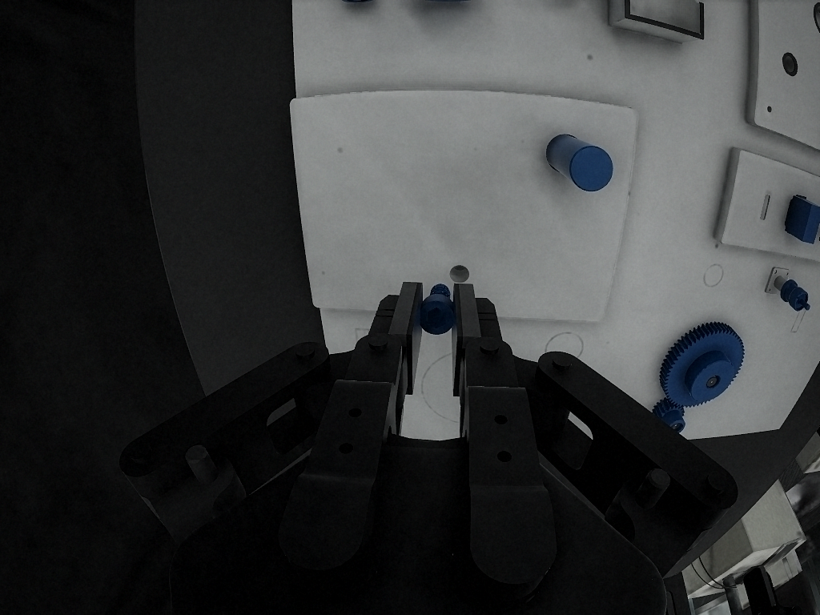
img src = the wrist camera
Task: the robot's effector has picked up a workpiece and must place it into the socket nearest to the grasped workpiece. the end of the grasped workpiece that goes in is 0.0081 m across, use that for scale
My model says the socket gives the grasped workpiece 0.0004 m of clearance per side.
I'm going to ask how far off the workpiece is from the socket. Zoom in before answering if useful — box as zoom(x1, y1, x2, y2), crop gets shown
zoom(380, 220, 500, 340)
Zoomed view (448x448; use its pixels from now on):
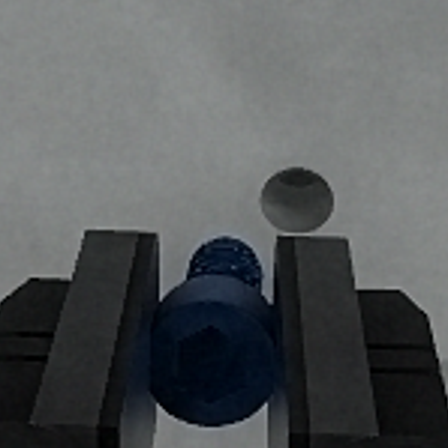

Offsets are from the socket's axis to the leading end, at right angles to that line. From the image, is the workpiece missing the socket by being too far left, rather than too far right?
Yes

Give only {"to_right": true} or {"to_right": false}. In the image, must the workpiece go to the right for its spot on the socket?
{"to_right": true}

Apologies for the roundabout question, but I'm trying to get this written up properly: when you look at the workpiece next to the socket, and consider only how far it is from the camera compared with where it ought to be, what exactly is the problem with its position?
It's too close to the camera

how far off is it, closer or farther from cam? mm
closer, 2.3 mm

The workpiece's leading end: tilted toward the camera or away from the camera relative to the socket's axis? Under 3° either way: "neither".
away

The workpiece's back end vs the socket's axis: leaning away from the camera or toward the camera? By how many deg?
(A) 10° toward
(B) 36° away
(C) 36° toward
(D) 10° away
A

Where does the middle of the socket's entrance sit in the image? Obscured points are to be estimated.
(296, 201)

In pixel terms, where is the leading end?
(225, 272)

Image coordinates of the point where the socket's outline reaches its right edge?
(332, 205)

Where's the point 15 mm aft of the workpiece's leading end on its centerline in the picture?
(218, 318)

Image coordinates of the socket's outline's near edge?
(299, 169)

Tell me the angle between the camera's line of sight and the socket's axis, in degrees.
25°

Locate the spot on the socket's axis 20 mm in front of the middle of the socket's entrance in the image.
(293, 277)

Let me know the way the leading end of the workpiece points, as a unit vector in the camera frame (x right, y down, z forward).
[0.12, -0.34, 0.93]

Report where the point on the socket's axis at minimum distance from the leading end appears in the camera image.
(292, 296)

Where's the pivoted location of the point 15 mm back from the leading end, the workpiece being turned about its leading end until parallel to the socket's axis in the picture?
(216, 342)

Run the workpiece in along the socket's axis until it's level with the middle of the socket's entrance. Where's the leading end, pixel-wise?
(237, 180)
